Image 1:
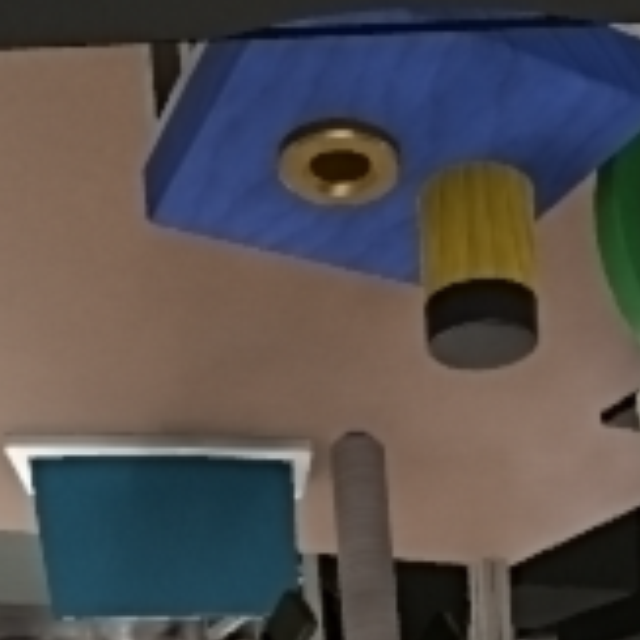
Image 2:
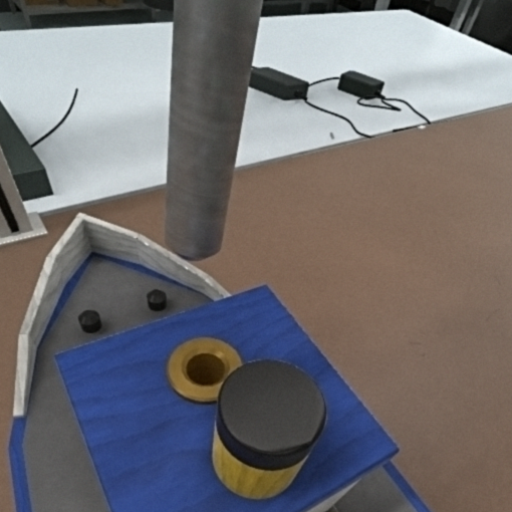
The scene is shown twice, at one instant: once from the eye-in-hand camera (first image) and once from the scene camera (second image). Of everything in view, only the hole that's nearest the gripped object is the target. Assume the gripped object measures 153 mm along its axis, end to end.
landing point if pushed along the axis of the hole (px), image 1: (339, 190)
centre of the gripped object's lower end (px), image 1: (356, 438)
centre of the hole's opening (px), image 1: (340, 173)
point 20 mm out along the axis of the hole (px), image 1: (350, 329)
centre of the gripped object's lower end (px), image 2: (191, 252)
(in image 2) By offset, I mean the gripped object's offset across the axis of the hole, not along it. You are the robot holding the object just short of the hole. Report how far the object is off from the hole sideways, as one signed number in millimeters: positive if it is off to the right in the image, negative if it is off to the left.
-2.6 mm
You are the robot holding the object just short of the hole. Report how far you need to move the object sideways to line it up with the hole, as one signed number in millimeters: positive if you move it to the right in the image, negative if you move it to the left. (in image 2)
+2.6 mm
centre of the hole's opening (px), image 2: (205, 366)
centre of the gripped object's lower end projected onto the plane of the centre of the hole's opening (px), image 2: (193, 378)
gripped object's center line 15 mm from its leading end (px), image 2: (204, 137)
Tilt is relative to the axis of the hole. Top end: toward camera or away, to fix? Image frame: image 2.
toward
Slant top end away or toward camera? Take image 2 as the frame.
toward
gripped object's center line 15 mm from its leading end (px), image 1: (364, 540)
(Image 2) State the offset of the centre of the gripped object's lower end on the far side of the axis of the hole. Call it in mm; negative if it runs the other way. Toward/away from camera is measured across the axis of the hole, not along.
-3.1
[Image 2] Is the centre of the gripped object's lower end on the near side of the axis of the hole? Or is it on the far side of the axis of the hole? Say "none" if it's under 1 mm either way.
near side
